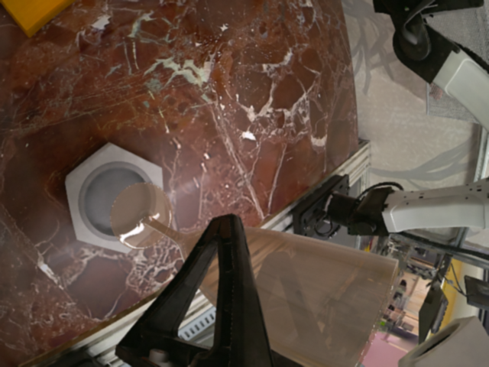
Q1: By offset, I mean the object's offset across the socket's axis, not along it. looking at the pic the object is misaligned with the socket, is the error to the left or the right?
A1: to the right
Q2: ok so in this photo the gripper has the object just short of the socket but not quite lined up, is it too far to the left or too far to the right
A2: too far to the right
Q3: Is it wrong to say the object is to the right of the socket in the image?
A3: No
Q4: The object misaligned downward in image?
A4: Yes
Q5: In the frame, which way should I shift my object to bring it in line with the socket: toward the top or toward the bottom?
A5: top
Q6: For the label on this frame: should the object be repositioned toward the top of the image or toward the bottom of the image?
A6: Top
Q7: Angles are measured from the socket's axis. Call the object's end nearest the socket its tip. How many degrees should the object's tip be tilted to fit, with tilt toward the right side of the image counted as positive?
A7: 6°
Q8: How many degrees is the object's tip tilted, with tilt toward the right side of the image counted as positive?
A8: -6°
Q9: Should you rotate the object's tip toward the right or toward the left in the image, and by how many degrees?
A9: Toward the right, 6°
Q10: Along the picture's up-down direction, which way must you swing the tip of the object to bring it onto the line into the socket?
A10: Upward
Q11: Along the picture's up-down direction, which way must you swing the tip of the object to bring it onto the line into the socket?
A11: Upward
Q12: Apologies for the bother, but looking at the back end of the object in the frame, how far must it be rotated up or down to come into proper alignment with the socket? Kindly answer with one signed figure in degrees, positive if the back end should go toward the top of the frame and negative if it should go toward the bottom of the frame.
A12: -5°
